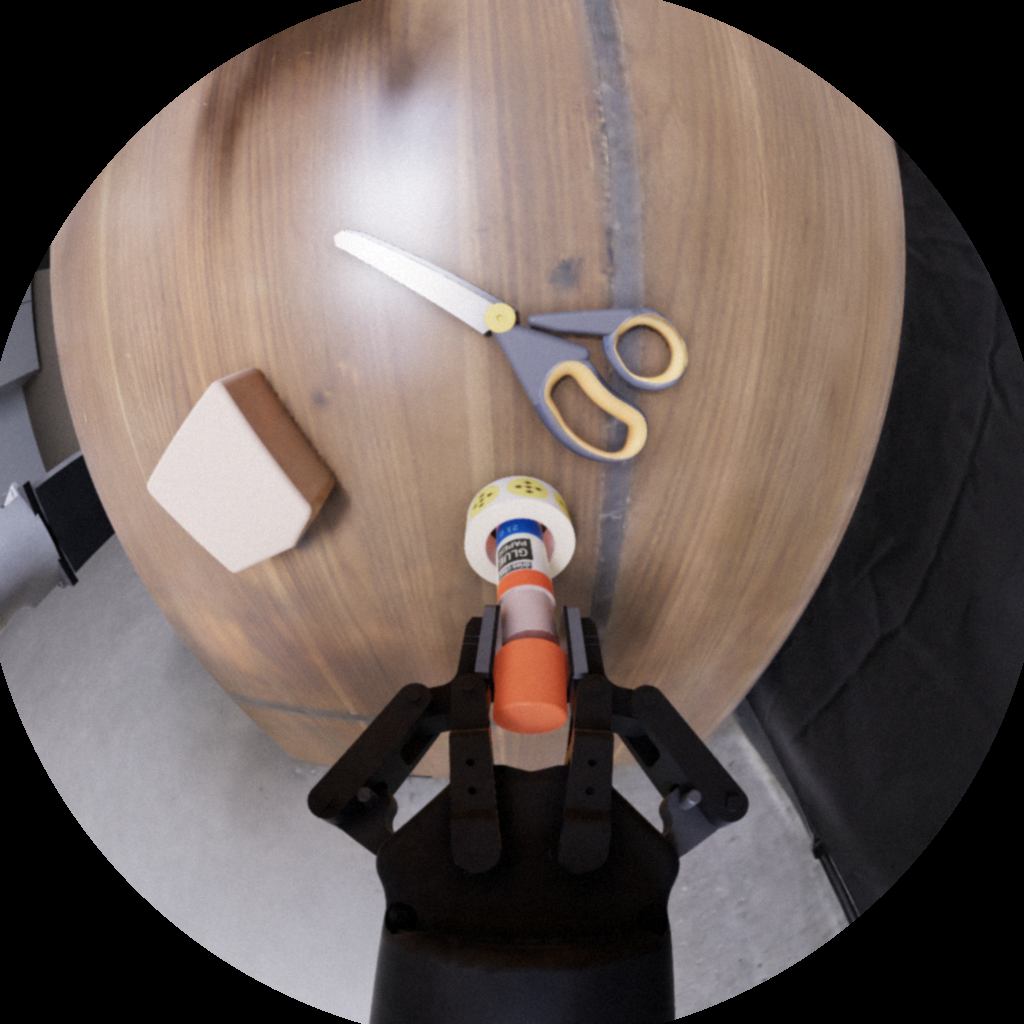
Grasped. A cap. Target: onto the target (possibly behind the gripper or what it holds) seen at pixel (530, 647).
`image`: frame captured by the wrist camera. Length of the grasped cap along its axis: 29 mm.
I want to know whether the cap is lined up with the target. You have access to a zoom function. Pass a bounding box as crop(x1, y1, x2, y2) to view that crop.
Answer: crop(470, 610, 610, 750)
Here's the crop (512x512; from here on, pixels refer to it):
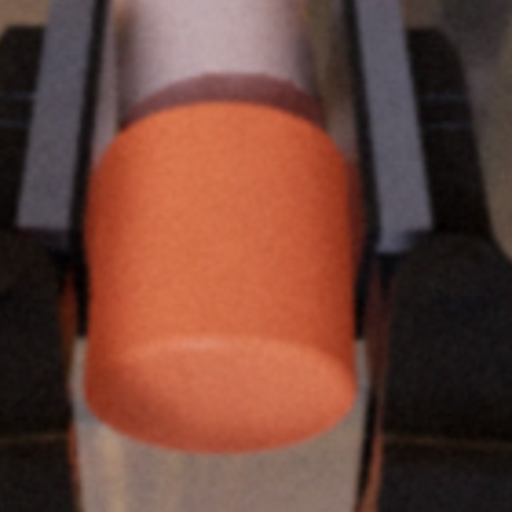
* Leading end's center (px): [222, 176]
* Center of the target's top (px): [222, 137]
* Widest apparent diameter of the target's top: 210 px
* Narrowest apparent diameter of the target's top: 124 px
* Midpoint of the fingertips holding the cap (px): [223, 74]
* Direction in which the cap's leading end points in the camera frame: [0.04, -0.53, 0.85]
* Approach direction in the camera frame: [-0.04, -0.52, 0.85]
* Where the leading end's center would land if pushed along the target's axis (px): [217, 128]
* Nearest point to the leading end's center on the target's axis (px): [227, 184]
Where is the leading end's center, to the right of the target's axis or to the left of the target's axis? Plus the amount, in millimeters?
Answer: Left, 0.4 mm
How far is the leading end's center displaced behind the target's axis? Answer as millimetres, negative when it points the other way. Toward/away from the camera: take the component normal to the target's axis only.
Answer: -1.7
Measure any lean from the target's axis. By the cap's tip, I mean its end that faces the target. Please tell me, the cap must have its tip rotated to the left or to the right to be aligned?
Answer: To the left.
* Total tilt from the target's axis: 4.8°
